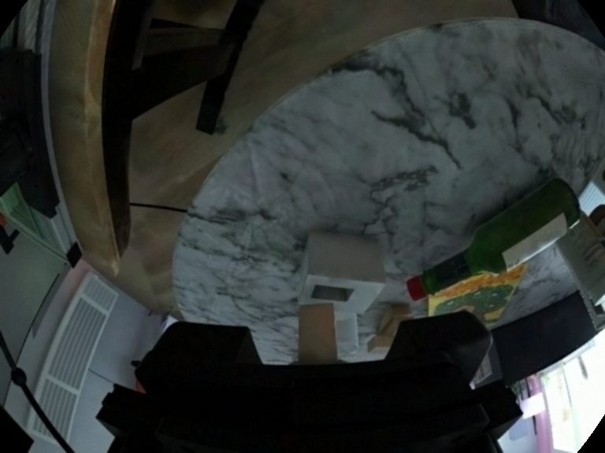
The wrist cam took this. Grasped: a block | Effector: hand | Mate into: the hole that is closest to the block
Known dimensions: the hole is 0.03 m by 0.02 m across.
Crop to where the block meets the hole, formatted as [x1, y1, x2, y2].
[260, 260, 390, 390]
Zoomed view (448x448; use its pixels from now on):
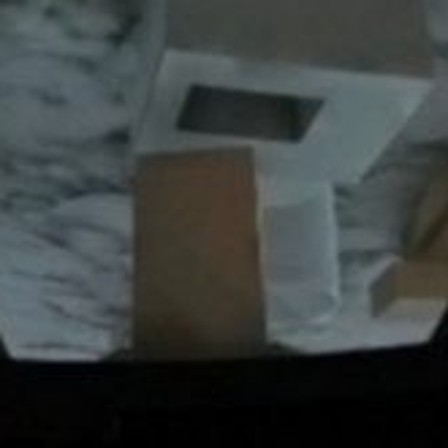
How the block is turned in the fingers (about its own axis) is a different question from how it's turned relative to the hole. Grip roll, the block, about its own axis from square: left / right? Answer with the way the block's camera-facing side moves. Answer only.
Left
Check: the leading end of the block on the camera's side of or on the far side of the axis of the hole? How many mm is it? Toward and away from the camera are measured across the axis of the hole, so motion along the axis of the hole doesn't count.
Far side, 0.3 mm
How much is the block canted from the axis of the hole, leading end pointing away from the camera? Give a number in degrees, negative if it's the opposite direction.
2
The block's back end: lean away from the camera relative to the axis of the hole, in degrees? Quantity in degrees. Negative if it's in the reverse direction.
-2
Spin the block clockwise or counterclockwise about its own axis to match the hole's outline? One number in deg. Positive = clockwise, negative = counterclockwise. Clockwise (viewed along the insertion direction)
18
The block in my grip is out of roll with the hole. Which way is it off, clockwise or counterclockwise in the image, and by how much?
Counterclockwise, by 18°.
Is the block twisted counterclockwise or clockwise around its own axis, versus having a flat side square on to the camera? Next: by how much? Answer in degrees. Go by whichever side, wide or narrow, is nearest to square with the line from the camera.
Counterclockwise, 5 degrees
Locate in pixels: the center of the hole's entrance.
(248, 115)
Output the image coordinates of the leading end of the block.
(197, 166)
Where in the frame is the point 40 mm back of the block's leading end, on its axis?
(202, 341)
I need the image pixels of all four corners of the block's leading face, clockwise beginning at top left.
(134, 152), (253, 143), (257, 177), (144, 186)
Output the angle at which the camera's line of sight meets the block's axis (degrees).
60 degrees
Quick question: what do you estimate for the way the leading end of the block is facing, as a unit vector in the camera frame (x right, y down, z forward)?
[0.01, -0.65, 0.76]
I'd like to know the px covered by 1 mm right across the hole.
4.5
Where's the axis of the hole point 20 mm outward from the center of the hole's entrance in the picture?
(249, 196)
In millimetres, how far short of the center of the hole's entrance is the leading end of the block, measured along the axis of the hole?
12.6 mm
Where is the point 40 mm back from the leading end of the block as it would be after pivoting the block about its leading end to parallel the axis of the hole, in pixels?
(190, 343)
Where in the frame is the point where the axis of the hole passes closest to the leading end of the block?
(248, 165)
